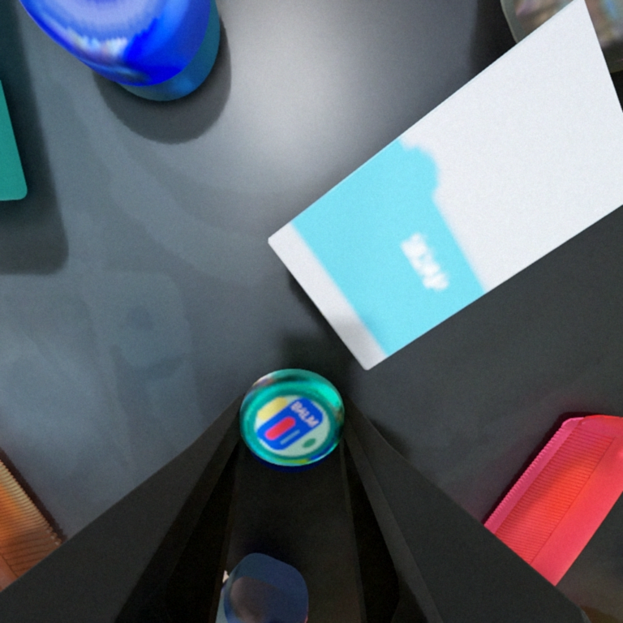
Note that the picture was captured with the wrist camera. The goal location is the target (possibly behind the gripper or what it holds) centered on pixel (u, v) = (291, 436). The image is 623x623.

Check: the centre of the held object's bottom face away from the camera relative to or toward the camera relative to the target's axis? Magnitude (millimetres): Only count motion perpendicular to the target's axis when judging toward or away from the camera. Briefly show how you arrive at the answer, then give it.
Leading end at (292, 413), target at (291, 436)
Gap along the axis ≈ 3.6 mm
Pushed straight on, it lands at (293, 407)
Its miss has a component of 28.6 px toward the camera
Scale that way ≈ 2.26 px/mm
Offset = 28.6 / 2.26 = 12.7 mm
Answer: Toward, 12.7 mm

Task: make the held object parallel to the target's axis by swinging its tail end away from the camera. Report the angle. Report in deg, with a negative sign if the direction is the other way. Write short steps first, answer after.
If it were straight, the held object would be seen about 36° from end-on
It's seen about 39° from end-on
Its tail end leans 39 - 36 = 3° away from the camera, so its leading end points toward the camera
Answer: -3

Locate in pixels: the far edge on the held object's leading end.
(290, 453)

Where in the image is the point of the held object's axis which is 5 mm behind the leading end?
(292, 423)

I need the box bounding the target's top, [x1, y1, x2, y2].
[245, 396, 336, 472]

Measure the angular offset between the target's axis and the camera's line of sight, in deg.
40°

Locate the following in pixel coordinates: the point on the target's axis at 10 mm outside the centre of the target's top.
(290, 456)

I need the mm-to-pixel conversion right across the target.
2.6

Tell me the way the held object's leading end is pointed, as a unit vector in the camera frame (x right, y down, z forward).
[-0.04, -0.33, 0.94]

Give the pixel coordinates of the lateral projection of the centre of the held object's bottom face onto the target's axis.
(291, 443)
